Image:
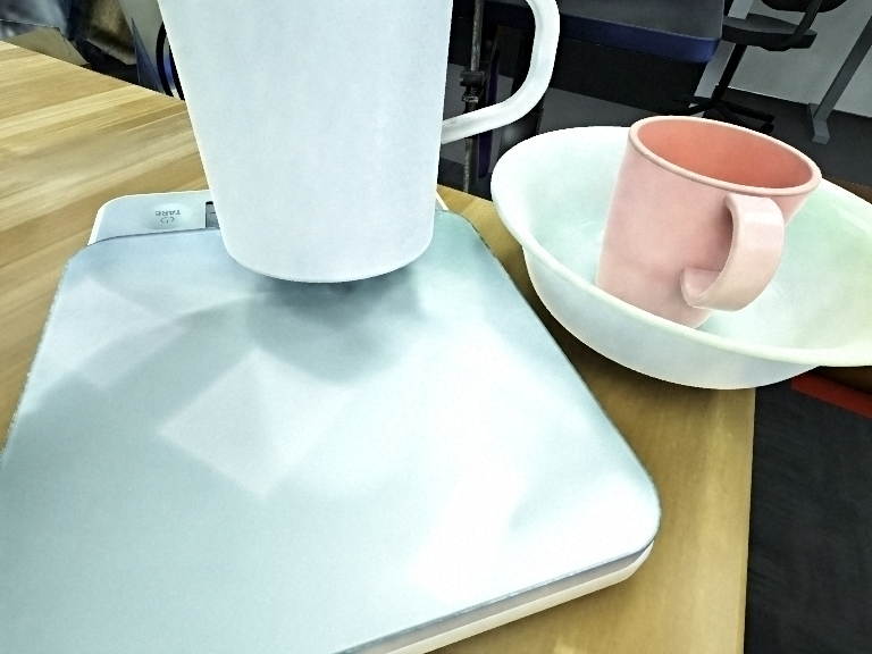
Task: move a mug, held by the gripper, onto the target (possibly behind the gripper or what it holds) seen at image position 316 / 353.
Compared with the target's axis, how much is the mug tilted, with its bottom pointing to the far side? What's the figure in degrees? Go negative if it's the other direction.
-8
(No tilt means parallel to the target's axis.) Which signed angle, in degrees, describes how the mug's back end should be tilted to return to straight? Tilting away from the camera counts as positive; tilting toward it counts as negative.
-8°
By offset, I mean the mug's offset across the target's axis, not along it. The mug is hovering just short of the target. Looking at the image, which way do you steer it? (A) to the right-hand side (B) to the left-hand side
B
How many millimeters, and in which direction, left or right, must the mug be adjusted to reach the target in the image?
8 mm, left
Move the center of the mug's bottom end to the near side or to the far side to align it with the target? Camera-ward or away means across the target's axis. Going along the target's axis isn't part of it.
near side
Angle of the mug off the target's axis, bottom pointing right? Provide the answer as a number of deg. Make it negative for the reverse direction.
1
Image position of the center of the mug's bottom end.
[332, 235]
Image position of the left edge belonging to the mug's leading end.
[226, 241]
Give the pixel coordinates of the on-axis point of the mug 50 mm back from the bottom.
[317, 63]
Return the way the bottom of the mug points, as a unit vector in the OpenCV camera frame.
[-0.04, 0.82, 0.57]
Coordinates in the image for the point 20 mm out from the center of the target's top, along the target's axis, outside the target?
[310, 300]
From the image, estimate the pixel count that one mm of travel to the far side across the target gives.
2.4
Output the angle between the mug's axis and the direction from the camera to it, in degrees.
66°
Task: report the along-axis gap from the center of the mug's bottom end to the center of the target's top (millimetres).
16 mm
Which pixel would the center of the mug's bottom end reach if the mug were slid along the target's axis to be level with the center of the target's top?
[334, 274]
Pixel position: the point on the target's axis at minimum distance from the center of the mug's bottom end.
[311, 312]
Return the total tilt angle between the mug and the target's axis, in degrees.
8°
